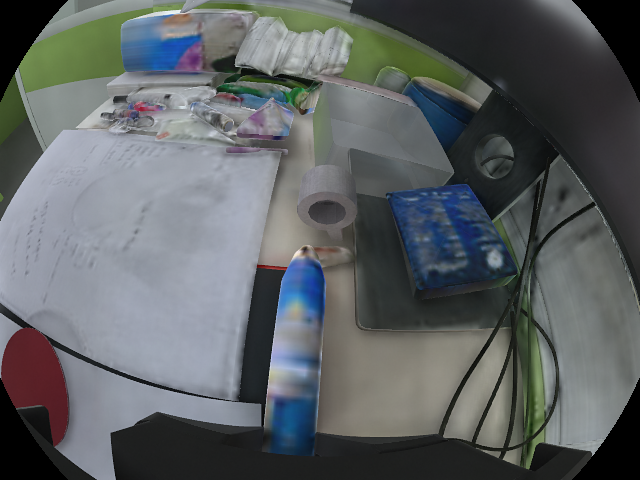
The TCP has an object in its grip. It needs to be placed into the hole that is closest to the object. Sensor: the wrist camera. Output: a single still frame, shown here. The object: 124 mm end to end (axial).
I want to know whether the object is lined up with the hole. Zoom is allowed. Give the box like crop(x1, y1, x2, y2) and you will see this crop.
crop(150, 120, 450, 420)
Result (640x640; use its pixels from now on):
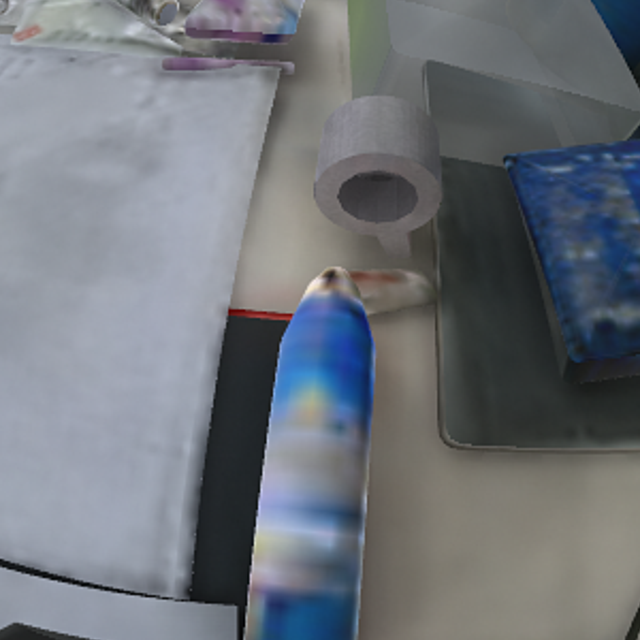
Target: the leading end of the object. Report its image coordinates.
(336, 272)
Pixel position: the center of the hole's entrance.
(377, 198)
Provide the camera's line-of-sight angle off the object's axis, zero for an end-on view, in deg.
58°
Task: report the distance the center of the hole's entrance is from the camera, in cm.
16.2 cm
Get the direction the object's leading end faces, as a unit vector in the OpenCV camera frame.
[0.07, -0.83, 0.56]
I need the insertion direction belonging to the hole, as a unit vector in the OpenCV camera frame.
[0.05, -0.83, 0.56]
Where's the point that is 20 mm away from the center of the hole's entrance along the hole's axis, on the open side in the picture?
(375, 250)
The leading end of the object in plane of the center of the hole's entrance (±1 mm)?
no
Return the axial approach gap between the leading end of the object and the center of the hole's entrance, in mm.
31.4 mm
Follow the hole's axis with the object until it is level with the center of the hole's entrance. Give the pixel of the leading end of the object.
(344, 186)
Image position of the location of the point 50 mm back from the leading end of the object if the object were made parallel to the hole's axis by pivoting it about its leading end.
(320, 456)
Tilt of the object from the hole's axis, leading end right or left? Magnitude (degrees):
right, 1°
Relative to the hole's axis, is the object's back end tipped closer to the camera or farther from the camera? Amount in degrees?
0°
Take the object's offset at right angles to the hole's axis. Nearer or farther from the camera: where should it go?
farther
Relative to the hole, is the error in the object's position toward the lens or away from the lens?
Toward the lens
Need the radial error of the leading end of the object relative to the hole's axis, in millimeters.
11.8 mm
